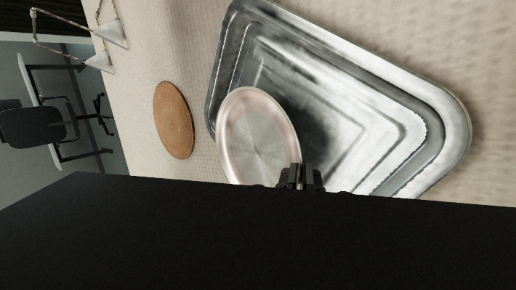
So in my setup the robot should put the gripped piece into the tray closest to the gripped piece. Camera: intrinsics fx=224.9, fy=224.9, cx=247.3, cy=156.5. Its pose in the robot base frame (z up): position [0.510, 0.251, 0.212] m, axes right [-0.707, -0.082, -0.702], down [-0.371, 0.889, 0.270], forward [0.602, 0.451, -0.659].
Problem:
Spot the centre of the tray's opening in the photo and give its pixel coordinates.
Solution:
[282, 125]
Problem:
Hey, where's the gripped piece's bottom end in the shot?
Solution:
[256, 151]
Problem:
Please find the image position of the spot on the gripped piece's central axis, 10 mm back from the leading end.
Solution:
[249, 154]
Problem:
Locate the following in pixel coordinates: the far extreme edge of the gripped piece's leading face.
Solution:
[231, 159]
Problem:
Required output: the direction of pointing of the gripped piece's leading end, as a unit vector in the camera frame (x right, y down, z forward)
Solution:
[0.77, -0.25, 0.59]
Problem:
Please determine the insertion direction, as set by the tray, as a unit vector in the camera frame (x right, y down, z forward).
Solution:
[0.70, -0.27, 0.66]
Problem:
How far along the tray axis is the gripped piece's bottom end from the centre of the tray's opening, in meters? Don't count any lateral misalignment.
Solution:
0.0178 m
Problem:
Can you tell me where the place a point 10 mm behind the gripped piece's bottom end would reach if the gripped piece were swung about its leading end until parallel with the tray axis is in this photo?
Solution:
[250, 154]
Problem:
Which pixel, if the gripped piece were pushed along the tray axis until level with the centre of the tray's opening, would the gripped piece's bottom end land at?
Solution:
[266, 148]
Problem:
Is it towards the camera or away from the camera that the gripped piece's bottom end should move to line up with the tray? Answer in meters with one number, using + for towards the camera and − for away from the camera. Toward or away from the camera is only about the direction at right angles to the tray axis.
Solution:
+0.0325
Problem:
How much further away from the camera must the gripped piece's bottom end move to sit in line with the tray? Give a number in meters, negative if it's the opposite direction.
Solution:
-0.0325
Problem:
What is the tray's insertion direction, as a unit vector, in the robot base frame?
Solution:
[0.00, 0.00, -1.00]
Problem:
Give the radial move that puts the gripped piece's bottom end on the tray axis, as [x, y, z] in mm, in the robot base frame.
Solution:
[-16.8, -33.6, 0.0]
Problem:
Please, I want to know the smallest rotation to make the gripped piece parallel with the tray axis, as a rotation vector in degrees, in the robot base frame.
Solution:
[1, -6, 0]
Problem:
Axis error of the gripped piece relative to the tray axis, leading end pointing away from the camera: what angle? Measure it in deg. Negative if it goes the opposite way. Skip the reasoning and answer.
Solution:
-5
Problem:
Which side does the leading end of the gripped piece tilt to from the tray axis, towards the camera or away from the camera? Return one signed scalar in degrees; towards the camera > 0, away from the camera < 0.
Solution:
+5
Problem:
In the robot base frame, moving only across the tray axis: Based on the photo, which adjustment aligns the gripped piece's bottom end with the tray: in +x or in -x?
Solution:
-x
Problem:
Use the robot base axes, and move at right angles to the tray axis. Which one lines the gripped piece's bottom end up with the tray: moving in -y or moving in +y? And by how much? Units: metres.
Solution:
-y, 0.0336 m
